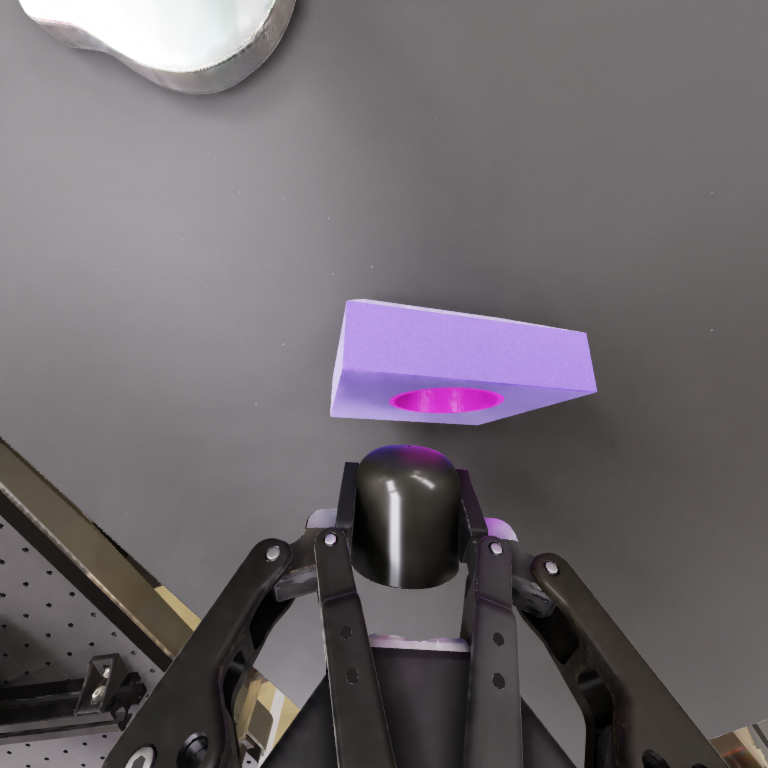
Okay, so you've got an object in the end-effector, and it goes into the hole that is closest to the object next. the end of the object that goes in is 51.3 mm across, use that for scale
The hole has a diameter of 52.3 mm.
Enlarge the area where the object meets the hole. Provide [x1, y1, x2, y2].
[230, 290, 540, 600]
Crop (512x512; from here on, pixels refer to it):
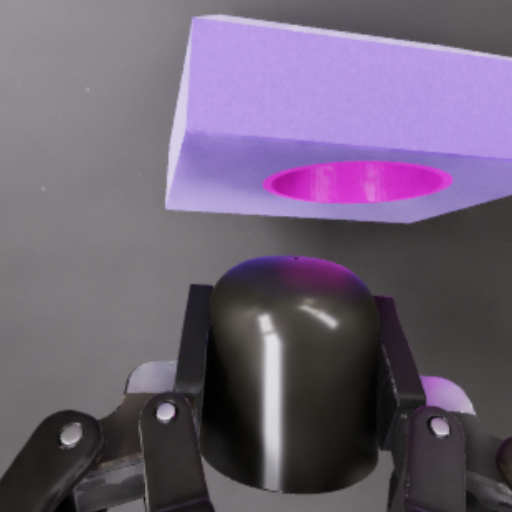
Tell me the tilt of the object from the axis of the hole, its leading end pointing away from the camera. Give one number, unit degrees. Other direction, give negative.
-11
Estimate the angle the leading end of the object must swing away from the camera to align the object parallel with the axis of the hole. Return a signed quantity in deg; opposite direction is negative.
11
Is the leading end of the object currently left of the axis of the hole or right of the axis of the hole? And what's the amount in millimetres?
left, 18.9 mm
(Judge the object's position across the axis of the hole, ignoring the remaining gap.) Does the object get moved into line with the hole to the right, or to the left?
right
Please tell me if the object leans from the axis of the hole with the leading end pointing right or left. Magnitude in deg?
right, 3°
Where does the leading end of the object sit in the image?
(293, 257)
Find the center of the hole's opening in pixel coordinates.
(354, 186)
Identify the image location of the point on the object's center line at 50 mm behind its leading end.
(287, 430)
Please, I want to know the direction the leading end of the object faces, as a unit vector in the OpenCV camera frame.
[0.05, -0.99, 0.09]
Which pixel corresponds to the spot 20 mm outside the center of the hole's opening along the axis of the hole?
(356, 250)
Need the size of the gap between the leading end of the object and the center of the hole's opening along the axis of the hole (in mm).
22.4 mm
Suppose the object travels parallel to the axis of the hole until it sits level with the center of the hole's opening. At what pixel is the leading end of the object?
(293, 185)
